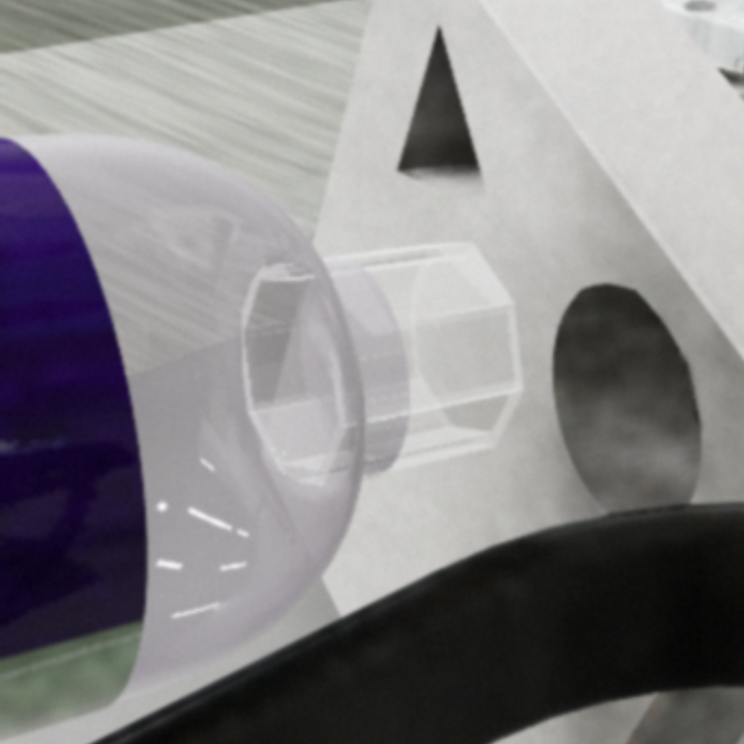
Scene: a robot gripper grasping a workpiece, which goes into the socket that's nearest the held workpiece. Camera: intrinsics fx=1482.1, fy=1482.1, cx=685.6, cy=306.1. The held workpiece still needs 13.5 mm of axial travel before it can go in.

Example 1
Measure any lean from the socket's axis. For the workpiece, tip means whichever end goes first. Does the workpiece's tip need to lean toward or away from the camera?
It needs to lean toward the camera.
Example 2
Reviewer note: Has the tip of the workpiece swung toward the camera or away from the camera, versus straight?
The tip has swung 4° away from the camera.
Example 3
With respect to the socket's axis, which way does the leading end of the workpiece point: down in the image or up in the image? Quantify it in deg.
Down, 1°
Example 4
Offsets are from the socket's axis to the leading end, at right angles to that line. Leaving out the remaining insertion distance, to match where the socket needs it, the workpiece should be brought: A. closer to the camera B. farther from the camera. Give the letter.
A
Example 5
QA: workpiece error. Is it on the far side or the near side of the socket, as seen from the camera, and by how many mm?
Far side, 5.3 mm
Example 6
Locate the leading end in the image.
x=462, y=343
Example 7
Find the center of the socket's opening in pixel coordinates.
x=622, y=406
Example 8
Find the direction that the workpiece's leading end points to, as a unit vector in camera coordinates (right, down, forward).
[0.75, -0.14, 0.64]
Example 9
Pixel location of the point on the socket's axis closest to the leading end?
x=510, y=436
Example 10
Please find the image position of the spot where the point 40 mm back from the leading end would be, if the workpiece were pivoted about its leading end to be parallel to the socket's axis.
x=47, y=432
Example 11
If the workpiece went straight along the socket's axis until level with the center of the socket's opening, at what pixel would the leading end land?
x=573, y=319
